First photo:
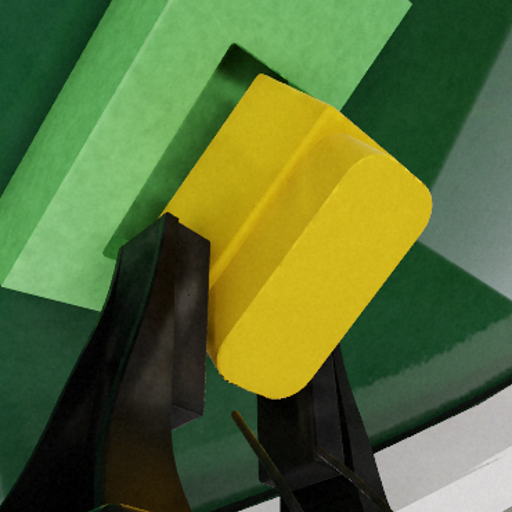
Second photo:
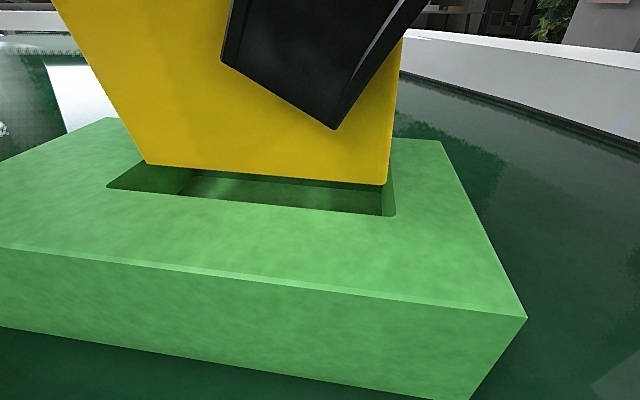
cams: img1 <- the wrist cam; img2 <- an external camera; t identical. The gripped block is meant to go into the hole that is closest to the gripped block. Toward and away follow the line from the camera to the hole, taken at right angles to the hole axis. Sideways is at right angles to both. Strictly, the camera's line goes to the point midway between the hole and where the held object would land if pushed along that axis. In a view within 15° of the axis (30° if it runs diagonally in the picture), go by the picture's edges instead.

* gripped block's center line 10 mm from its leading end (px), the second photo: (268, 107)

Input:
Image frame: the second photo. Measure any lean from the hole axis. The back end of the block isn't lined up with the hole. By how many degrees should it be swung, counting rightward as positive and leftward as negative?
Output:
+6°

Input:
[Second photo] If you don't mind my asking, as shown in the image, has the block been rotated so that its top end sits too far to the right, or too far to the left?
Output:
Its top end sits 6° too far to the left.

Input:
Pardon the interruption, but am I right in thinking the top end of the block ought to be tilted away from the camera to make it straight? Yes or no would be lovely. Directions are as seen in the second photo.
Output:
Yes

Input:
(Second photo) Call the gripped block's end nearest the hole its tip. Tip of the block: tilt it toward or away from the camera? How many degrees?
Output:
Toward, 7°
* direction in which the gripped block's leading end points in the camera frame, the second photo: [0.07, 0.73, 0.68]
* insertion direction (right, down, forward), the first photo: [-0.47, -0.50, 0.73]
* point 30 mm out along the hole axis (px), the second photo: (252, 39)
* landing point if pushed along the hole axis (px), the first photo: (227, 187)
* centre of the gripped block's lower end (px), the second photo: (275, 140)
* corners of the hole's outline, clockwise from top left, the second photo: (102, 187), (184, 131), (388, 147), (396, 217)
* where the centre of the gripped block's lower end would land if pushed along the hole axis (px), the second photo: (276, 154)

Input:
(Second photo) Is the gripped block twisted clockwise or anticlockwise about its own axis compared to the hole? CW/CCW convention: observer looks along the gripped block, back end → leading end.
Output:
clockwise

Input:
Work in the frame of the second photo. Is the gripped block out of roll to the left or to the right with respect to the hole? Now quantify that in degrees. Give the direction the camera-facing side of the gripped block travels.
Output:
5 deg left
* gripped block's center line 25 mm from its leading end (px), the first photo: (270, 229)
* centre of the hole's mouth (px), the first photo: (213, 176)
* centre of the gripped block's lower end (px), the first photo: (234, 194)
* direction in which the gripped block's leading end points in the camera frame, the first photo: [-0.39, -0.39, 0.83]

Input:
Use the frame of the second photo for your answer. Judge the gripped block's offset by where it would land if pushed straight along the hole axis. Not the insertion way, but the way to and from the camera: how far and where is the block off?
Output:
5.7 mm too far from the camera

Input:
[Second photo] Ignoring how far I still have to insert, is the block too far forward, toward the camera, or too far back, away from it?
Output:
It's too far back.
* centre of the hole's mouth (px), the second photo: (265, 164)
